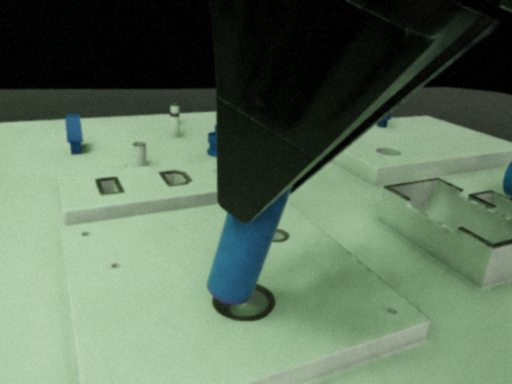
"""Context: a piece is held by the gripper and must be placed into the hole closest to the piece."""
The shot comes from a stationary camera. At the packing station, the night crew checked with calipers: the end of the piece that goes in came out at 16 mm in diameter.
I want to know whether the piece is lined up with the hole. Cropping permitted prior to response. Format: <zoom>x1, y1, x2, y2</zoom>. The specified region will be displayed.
<zoom>150, 180, 310, 340</zoom>
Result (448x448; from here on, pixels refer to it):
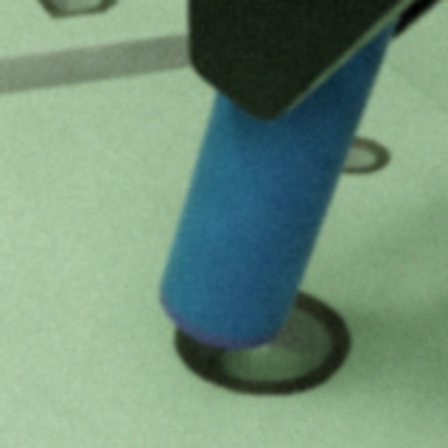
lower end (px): [222, 303]
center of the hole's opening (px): [263, 336]
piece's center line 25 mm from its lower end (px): [276, 138]
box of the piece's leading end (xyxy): [157, 258, 287, 353]
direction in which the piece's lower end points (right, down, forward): [-0.27, 0.84, 0.47]
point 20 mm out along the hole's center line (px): [271, 197]
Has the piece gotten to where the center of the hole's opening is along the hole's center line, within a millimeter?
no
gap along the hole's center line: 6.1 mm
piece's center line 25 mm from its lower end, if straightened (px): [229, 119]
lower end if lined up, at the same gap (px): [265, 296]
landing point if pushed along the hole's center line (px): [221, 344]
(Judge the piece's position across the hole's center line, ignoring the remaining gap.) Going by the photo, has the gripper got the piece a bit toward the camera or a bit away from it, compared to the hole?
A bit toward the camera, 1.9 mm.
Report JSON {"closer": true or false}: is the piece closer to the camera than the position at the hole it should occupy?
{"closer": true}
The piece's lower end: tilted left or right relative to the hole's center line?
left
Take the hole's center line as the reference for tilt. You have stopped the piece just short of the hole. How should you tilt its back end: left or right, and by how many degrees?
Left, 12°
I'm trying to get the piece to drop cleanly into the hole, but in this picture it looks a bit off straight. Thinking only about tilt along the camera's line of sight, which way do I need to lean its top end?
Away from the camera
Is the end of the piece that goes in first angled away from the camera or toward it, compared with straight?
away
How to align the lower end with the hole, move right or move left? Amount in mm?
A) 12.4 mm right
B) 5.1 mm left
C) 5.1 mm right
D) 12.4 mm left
C
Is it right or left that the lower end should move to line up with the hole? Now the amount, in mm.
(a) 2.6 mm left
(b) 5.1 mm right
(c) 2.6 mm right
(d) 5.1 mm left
b
